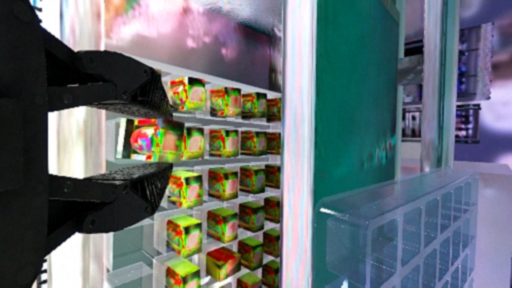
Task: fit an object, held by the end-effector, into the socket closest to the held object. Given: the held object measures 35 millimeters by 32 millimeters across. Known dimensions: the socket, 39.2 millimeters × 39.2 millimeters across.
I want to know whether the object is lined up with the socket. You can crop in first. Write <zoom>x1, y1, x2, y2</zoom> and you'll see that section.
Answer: <zoom>80, 60, 200, 180</zoom>
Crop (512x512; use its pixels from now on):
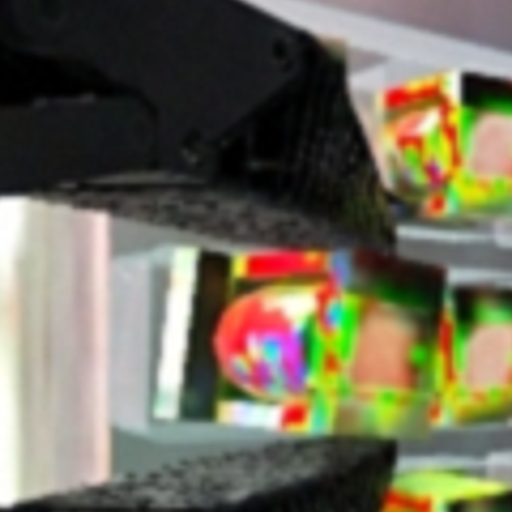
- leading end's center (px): [241, 344]
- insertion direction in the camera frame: [-0.73, -0.03, 0.69]
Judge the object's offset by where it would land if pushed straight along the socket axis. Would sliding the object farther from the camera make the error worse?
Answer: No
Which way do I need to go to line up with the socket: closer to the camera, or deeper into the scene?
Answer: Deeper into the scene.
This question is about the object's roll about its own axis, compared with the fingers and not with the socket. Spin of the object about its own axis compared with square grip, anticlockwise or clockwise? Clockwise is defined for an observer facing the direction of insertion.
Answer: clockwise
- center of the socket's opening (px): [253, 346]
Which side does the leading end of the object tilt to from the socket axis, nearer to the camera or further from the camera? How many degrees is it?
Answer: 6 deg nearer
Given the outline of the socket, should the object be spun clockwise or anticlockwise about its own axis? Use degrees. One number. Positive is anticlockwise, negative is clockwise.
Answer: 6
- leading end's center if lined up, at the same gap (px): [264, 347]
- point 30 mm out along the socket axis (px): [316, 350]
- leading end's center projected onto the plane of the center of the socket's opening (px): [231, 343]
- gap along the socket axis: 0.0056 m
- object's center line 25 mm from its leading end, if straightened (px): [294, 347]
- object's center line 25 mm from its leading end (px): [308, 345]
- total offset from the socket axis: 0.0046 m
